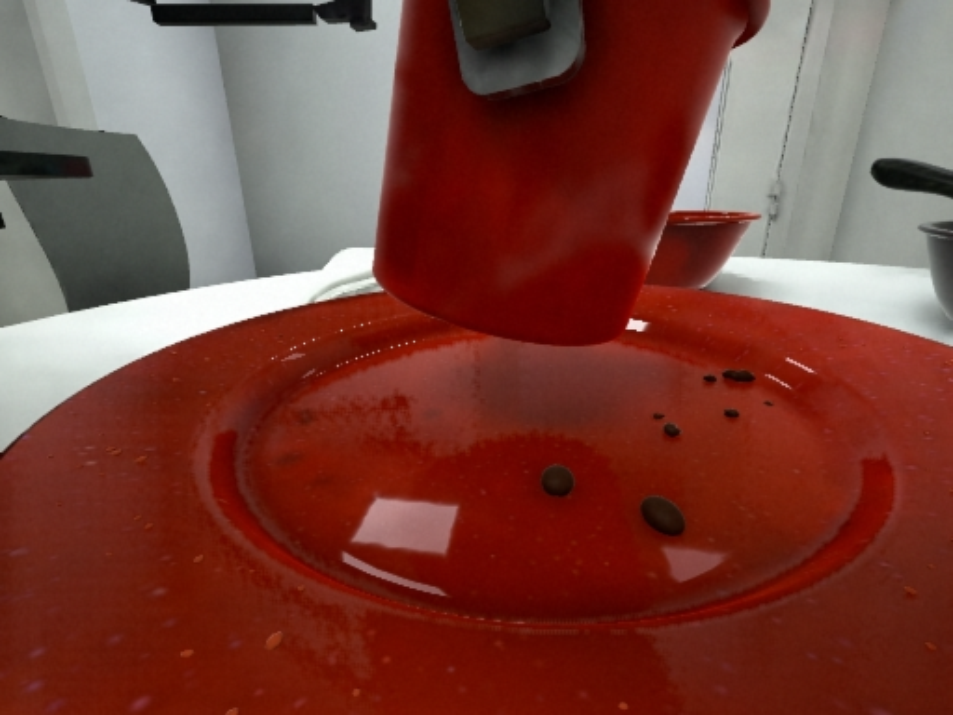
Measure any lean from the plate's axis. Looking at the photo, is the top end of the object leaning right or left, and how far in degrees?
Right, 13°

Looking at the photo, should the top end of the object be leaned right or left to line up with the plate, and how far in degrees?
Left, 13°

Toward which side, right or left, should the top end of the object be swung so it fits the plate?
left

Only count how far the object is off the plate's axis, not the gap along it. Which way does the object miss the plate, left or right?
left

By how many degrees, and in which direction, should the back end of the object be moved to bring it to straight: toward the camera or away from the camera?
3°, away from the camera

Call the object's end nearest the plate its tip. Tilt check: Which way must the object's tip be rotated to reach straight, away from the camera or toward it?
The tip must be rotated 3° toward the camera.
